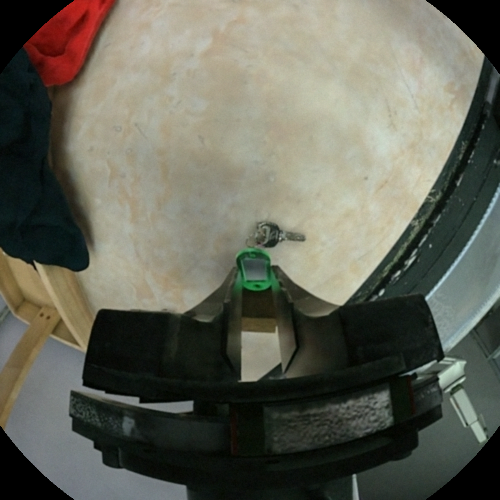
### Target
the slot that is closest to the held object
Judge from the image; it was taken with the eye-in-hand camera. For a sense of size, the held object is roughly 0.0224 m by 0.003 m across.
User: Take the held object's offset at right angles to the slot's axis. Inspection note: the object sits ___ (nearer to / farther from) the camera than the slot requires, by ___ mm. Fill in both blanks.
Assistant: Nearer to, 8.7 mm

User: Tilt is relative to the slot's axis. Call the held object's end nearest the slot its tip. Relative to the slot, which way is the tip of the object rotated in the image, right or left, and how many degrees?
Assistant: Right, 2 degrees

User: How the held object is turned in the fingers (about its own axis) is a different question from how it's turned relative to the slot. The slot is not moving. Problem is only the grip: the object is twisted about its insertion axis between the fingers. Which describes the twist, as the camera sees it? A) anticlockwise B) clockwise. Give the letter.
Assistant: B
